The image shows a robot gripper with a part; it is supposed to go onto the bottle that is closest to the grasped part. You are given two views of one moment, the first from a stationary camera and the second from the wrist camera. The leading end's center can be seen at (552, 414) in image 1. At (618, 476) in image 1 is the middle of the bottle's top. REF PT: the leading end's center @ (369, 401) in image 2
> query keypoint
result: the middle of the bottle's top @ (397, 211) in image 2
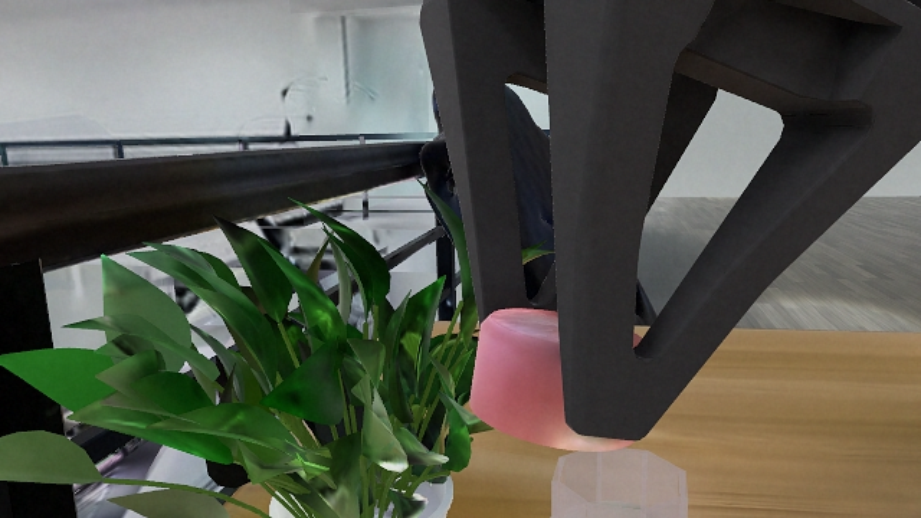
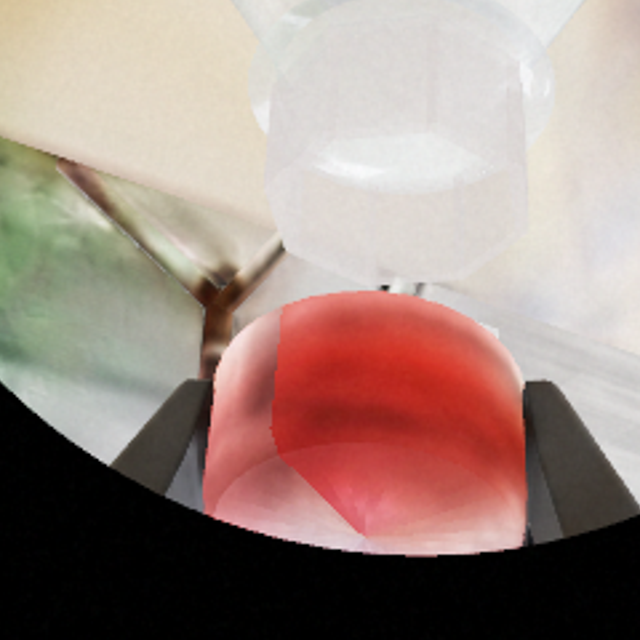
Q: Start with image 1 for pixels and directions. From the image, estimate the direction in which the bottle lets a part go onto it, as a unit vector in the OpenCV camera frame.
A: [0.02, 0.98, 0.18]
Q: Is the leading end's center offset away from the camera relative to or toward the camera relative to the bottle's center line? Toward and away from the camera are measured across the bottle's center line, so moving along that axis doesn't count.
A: Toward
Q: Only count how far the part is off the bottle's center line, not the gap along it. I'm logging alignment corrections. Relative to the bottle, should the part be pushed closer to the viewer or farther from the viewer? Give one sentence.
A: It should be pushed farther from the viewer.
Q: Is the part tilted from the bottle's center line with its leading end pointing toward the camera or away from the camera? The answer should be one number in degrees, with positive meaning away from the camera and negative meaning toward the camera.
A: -5
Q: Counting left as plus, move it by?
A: -12.8 mm
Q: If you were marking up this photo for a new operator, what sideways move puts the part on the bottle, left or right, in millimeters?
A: Right, 12.8 mm
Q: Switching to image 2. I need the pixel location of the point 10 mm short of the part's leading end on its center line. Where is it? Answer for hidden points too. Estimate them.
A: (367, 478)
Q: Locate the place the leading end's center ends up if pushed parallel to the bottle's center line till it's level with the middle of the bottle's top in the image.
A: (373, 287)
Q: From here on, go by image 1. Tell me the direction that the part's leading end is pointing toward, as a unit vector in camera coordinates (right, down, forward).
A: [-0.15, 0.98, 0.13]
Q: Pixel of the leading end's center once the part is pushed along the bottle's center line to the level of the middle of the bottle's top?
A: (552, 483)
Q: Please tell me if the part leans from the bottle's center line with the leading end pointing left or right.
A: Left
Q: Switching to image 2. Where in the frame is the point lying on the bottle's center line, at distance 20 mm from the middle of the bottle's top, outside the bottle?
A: (393, 383)
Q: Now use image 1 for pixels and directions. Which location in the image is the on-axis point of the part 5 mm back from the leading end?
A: (557, 389)
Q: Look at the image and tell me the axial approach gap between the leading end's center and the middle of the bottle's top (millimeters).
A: 14.2 mm
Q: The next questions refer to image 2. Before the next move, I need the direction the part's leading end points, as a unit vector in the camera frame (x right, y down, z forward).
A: [0.03, -0.79, 0.61]
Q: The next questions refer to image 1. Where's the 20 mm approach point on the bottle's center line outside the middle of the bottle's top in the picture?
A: (621, 379)
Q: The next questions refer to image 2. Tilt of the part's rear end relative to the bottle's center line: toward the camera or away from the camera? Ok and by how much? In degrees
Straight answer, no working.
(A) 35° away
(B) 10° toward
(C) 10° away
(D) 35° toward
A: B
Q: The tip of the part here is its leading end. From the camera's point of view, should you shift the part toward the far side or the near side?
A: The near side
